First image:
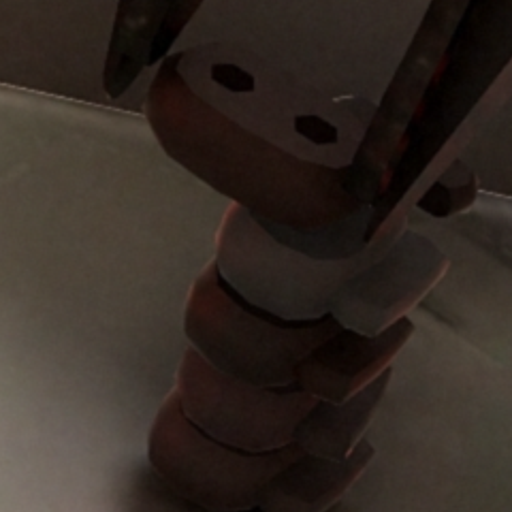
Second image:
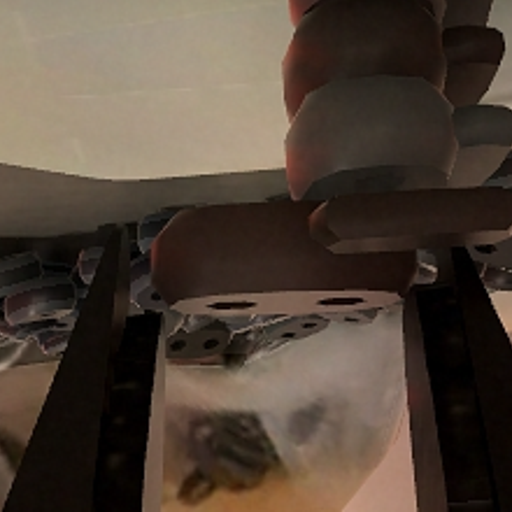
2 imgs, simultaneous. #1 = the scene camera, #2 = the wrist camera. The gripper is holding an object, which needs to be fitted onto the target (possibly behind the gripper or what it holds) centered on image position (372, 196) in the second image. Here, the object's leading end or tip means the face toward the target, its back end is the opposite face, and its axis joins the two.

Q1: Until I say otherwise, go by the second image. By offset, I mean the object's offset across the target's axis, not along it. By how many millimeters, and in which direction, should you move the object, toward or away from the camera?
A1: 2.4 mm toward the camera
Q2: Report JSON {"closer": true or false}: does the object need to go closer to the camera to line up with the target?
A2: {"closer": true}
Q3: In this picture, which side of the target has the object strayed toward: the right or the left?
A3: It has strayed toward the left.
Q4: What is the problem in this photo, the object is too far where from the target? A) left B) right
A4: A
